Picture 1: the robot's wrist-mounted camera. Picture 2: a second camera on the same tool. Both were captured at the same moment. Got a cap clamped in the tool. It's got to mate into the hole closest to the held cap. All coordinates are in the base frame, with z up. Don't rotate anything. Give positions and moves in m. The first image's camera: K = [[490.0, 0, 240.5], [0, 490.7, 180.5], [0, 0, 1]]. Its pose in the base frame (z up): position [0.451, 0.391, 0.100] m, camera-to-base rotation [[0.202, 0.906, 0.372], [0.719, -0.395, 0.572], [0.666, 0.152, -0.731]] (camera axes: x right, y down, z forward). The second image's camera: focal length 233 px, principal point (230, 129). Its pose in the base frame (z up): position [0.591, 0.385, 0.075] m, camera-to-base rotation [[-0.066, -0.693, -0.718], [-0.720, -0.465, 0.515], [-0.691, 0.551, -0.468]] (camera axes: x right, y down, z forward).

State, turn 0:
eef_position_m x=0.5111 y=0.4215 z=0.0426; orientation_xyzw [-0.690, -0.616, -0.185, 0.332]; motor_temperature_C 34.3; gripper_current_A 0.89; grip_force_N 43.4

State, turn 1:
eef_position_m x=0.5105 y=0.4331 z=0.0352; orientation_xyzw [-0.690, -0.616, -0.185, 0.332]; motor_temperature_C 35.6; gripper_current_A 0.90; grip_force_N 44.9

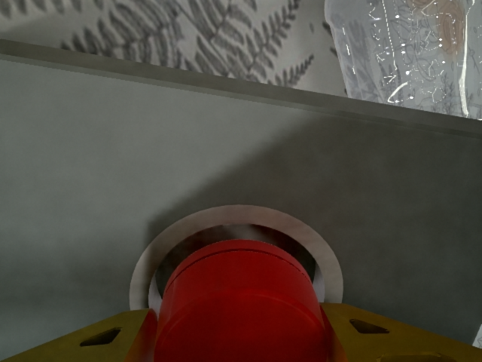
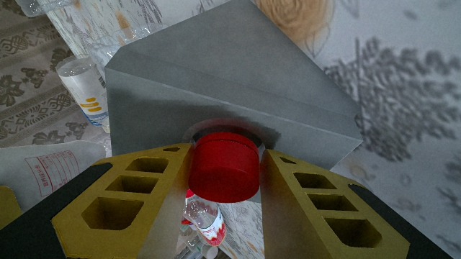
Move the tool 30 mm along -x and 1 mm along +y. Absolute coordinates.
x=0.4805 y=0.4341 z=0.0352

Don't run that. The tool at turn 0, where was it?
x=0.5111 y=0.4215 z=0.0426

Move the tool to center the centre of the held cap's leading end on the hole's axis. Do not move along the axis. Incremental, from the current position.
x=0.0000 y=-0.0001 z=-0.0001

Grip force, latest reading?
44.9 N
